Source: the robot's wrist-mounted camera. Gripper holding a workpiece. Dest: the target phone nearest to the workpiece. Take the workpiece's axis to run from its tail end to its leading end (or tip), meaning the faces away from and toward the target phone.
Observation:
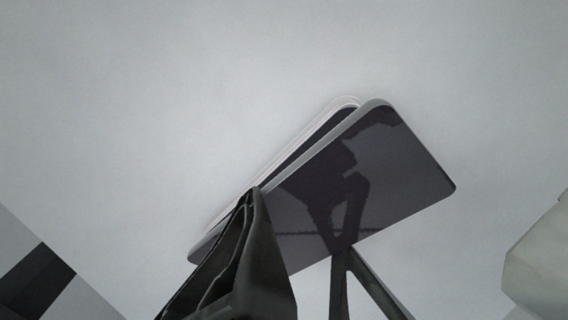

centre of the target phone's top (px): (299, 210)
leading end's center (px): (299, 220)
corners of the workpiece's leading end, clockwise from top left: (187, 249), (377, 89), (451, 179), (262, 280)
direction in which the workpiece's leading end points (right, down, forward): [0.00, -0.60, 0.80]
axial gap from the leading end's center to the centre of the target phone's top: 9 mm
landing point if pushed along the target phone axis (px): (298, 210)
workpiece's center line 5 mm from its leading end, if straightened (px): (299, 226)
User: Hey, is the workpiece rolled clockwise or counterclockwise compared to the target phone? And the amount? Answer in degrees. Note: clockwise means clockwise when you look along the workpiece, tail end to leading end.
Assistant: 0 degrees
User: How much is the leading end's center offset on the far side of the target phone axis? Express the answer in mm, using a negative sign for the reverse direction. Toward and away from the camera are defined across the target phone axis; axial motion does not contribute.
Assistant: 0
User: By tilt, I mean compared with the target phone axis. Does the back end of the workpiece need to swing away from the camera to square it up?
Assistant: No
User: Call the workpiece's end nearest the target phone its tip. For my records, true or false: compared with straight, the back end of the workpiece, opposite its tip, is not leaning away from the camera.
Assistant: False
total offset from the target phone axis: 1 mm
